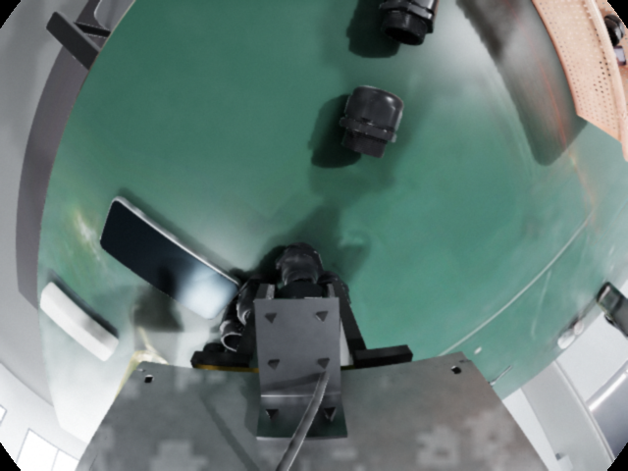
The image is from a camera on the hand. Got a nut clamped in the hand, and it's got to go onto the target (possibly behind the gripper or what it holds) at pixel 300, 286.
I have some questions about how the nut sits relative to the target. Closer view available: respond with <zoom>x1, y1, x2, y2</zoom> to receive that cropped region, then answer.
<zoom>240, 230, 340, 330</zoom>
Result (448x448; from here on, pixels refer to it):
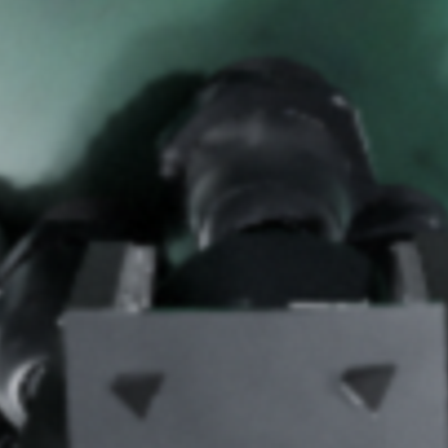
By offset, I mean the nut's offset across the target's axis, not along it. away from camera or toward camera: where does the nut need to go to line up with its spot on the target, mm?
away from camera, 5 mm
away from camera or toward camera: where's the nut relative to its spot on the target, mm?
toward camera, 5 mm
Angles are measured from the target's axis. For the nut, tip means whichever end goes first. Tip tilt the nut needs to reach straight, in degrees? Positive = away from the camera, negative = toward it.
+6°
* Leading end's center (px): (272, 309)
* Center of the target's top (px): (271, 256)
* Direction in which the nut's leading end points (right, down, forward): [-0.07, -0.57, 0.82]
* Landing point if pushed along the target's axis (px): (270, 233)
